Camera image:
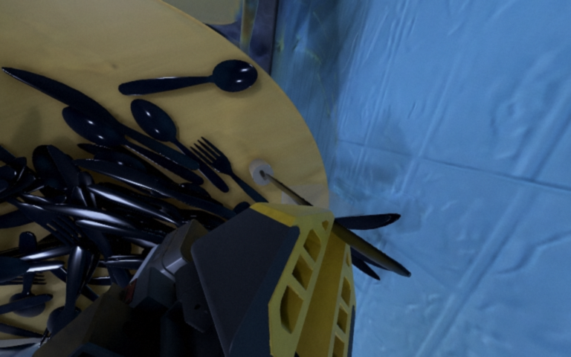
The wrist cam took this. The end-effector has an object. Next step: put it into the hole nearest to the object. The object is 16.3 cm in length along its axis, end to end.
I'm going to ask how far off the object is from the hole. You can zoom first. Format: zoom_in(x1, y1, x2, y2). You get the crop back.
zoom_in(200, 140, 300, 240)
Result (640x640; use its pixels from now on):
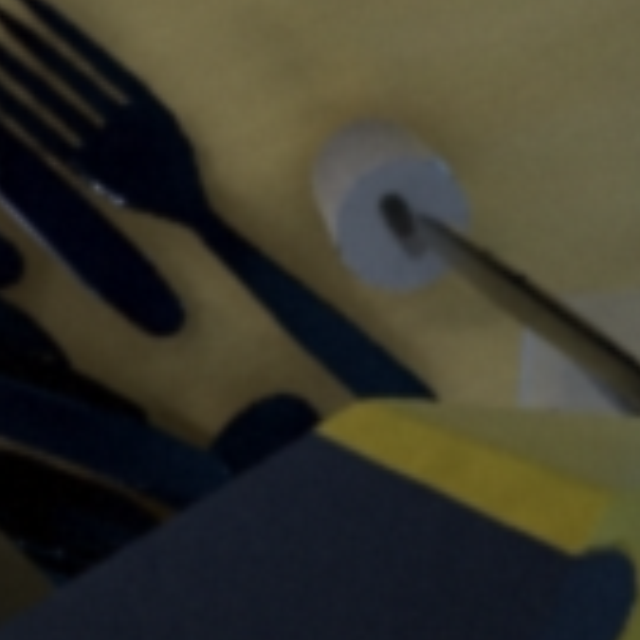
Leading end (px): (425, 230)
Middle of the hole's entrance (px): (404, 226)
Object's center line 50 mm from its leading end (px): (532, 310)
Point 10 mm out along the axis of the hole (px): (415, 242)
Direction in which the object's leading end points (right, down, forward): [-0.41, -0.24, 0.88]
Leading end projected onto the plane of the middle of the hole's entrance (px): (411, 210)
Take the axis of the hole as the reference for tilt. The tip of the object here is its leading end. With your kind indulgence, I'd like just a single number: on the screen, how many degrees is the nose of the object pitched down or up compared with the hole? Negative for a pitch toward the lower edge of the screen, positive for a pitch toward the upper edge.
-4°
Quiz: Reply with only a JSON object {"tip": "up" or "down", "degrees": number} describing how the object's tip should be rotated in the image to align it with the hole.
{"tip": "up", "degrees": 4}
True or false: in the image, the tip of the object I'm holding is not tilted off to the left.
False
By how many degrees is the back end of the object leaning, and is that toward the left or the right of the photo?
6°, toward the right.
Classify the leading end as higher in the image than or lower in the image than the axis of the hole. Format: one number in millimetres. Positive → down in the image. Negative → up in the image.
-3.0
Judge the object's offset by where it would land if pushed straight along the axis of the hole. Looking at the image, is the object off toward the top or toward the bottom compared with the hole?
It's off toward the top of the image.
